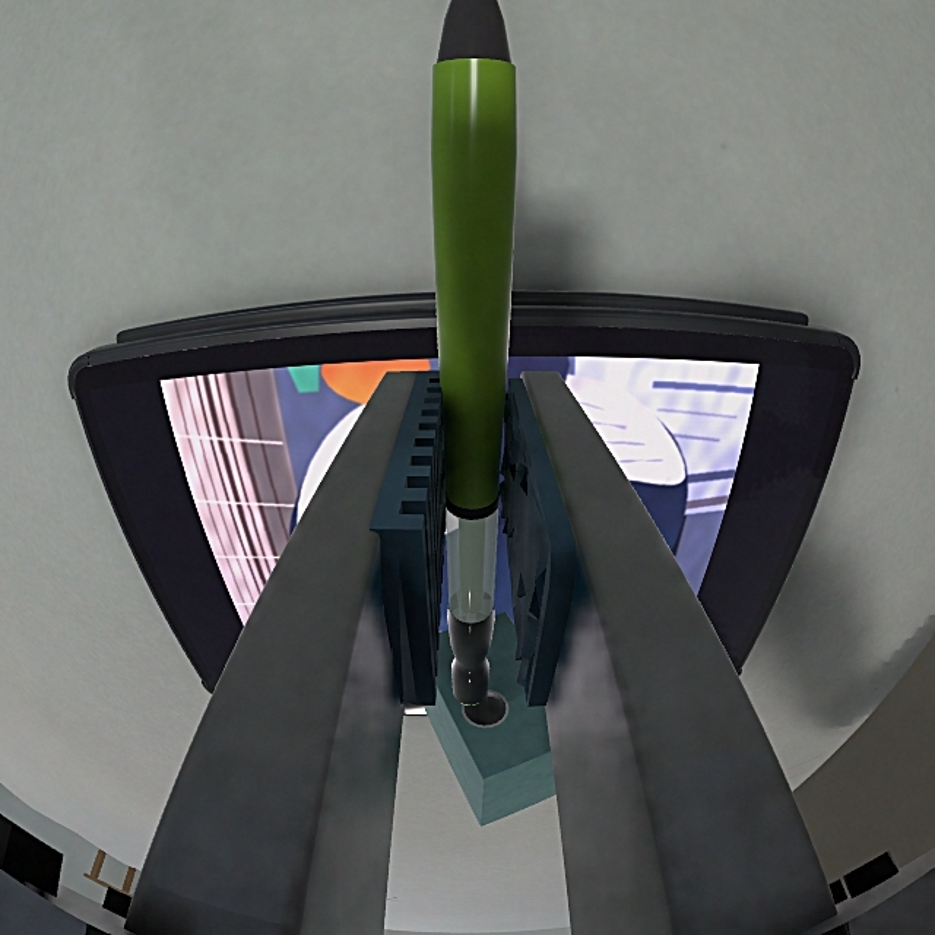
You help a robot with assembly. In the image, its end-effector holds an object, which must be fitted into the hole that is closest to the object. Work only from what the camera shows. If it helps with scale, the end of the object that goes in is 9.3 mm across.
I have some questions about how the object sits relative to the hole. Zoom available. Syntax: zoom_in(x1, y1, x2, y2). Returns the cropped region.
zoom_in(400, 560, 570, 730)
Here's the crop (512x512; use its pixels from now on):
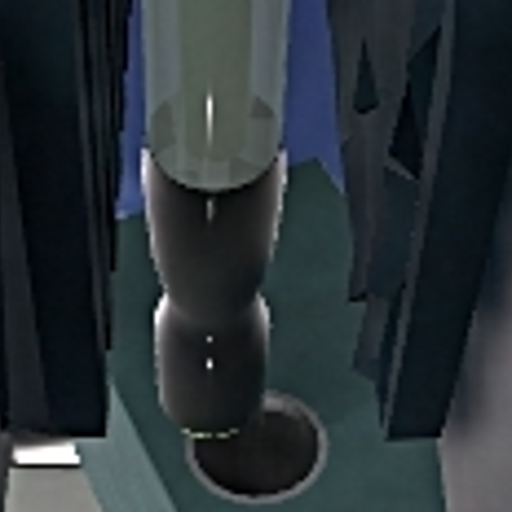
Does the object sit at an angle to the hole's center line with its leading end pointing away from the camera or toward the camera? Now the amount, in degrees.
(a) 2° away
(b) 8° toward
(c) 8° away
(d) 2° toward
c
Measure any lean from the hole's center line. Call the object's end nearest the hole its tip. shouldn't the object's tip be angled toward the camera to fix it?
yes
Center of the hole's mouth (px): (256, 445)
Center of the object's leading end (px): (211, 396)
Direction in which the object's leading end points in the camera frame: [0.00, 0.80, 0.60]
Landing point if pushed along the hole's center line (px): (211, 442)
